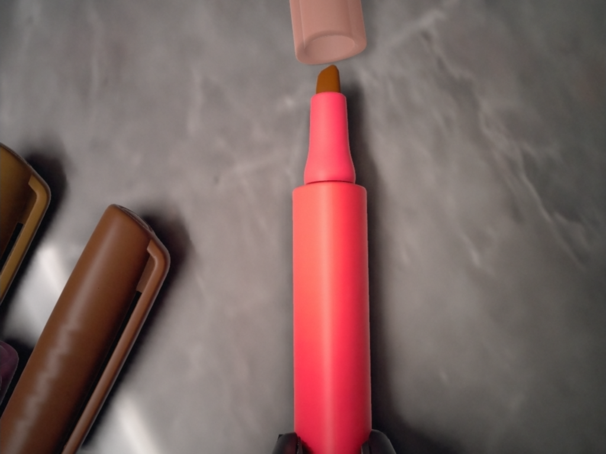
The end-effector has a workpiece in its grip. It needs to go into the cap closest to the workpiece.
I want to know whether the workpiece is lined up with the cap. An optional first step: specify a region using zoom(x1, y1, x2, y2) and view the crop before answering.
zoom(230, 10, 430, 210)
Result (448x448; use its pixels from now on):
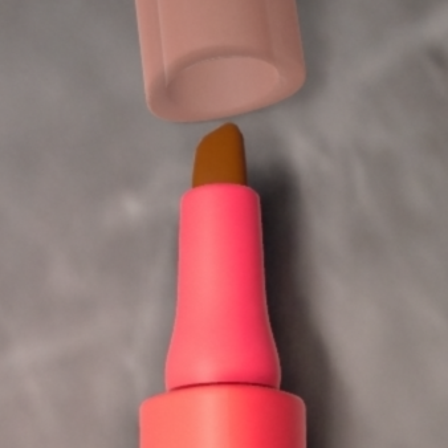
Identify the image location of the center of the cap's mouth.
[222, 86]
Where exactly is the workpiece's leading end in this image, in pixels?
[223, 122]
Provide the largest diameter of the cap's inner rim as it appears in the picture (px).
112 px
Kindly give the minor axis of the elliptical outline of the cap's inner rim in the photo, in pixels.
50 px
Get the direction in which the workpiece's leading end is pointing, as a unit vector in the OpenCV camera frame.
[-0.01, -1.00, 0.09]
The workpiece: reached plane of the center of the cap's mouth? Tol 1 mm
No
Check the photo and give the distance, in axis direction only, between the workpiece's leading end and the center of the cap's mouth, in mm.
4 mm
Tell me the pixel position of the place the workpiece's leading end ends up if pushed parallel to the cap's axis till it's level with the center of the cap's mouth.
[218, 78]
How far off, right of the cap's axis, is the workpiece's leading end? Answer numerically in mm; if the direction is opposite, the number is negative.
0
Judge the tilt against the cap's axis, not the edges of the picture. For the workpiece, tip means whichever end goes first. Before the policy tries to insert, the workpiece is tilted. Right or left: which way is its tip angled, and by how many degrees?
Right, 6 degrees
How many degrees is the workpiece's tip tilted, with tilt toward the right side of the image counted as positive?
6°
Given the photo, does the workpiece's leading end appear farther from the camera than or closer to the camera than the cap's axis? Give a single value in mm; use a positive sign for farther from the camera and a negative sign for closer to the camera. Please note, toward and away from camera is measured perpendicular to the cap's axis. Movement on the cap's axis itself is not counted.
-2
